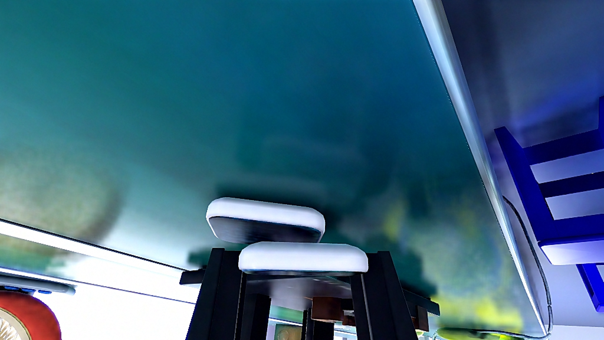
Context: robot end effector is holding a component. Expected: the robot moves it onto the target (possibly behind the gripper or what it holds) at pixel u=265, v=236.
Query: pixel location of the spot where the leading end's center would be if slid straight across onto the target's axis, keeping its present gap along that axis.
(264, 244)
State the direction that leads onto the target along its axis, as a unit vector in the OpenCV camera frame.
[0.10, -0.87, 0.49]
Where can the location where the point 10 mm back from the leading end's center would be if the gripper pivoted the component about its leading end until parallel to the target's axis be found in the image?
(299, 271)
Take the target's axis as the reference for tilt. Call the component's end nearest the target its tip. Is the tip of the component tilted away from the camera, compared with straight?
No
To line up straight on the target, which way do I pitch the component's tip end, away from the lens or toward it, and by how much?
Away from the lens, 8.1°
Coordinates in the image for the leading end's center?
(301, 246)
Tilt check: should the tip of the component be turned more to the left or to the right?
right
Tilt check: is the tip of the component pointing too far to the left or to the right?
left
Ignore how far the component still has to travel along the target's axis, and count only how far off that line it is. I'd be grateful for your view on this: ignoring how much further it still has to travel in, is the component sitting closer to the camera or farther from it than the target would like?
closer
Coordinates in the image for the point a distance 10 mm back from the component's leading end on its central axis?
(301, 271)
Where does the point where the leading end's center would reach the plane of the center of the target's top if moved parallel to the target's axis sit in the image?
(302, 237)
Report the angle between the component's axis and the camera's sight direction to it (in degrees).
83.0°
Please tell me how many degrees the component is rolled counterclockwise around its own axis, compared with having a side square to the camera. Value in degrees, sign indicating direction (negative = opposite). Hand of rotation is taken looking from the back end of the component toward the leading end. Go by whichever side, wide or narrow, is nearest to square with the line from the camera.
-5.8
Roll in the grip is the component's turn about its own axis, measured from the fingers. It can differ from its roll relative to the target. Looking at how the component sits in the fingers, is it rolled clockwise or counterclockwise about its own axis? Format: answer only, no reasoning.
clockwise
